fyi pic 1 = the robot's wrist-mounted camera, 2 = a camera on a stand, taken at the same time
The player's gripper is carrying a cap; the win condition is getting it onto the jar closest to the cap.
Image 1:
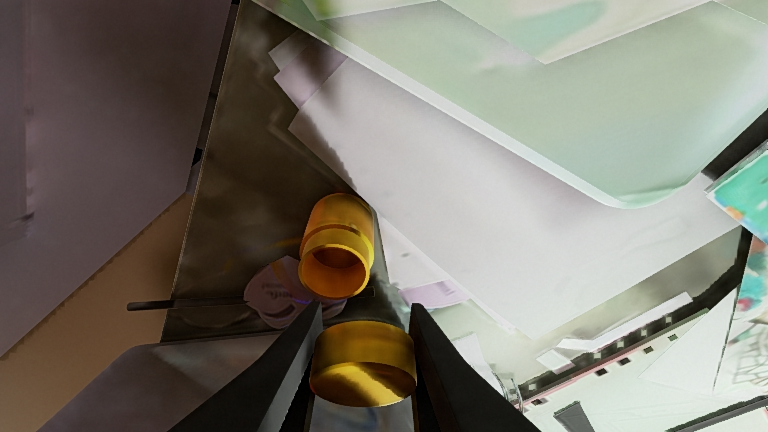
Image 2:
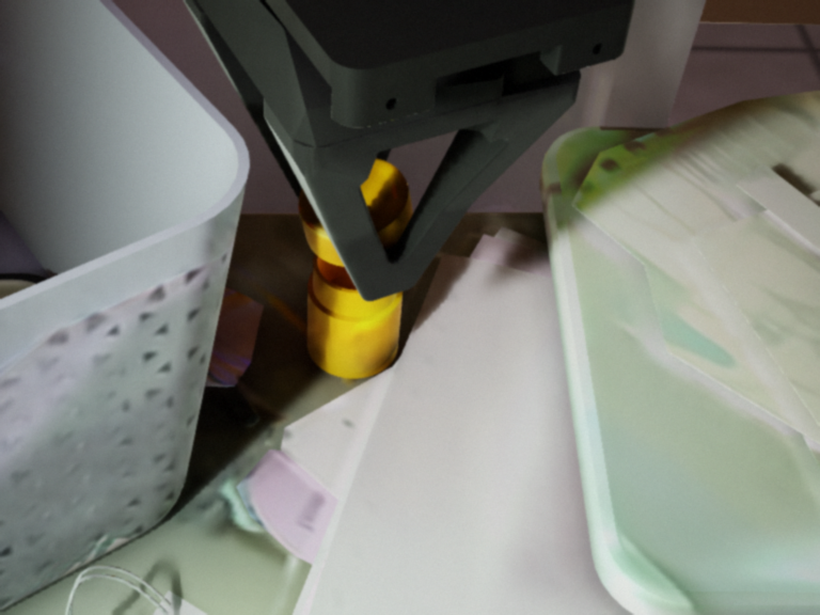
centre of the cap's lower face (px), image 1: [364, 347]
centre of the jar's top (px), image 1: [333, 273]
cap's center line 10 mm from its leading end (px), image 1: [363, 383]
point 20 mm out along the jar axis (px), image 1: [326, 316]
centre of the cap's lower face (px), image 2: [359, 224]
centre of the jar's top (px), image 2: [356, 261]
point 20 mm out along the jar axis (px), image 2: [359, 209]
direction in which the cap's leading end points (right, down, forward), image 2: [0.12, 0.61, 0.79]
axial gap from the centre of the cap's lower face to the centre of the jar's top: 26.3 mm
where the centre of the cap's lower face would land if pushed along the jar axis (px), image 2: [356, 294]
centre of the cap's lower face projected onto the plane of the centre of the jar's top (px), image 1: [366, 286]
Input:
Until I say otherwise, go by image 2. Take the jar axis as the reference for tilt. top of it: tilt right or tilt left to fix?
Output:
right
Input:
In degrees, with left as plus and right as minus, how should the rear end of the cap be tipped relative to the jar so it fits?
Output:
-11°
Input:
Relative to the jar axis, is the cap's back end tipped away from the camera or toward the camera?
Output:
toward
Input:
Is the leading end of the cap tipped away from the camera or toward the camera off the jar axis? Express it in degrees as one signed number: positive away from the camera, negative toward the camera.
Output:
5
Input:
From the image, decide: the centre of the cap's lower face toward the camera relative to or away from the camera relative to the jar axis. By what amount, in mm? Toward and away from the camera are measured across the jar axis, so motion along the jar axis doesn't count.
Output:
toward, 12.6 mm
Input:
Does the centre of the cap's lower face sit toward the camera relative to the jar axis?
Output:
yes
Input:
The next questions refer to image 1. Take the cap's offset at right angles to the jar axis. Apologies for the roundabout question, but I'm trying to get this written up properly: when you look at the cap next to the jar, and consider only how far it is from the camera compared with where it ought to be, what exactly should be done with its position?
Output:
Move it closer to the camera
